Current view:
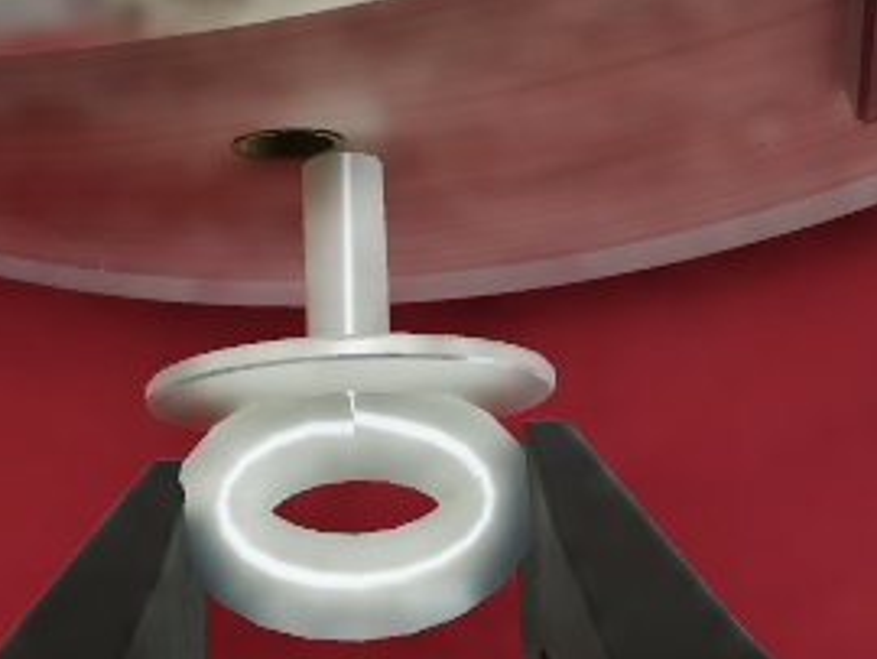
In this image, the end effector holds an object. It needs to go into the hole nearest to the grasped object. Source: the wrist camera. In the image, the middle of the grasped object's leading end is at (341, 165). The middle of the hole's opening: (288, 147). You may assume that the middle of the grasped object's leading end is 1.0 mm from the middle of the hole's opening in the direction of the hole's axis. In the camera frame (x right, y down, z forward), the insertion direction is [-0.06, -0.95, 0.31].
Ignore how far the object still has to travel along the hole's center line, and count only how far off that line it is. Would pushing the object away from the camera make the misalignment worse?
Yes
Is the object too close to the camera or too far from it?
Too far
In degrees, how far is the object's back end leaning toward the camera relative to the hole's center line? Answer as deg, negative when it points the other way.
5
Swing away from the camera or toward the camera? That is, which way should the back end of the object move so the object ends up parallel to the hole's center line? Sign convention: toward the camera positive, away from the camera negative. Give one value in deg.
-5
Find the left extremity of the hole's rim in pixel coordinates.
(242, 150)
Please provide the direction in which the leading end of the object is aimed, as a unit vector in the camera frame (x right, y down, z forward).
[-0.05, -0.92, 0.40]
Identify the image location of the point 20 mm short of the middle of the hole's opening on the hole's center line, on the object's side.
(300, 442)
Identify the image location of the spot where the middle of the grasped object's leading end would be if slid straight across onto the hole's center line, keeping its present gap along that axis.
(288, 161)
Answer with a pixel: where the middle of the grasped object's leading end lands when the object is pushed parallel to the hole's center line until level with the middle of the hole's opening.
(341, 152)
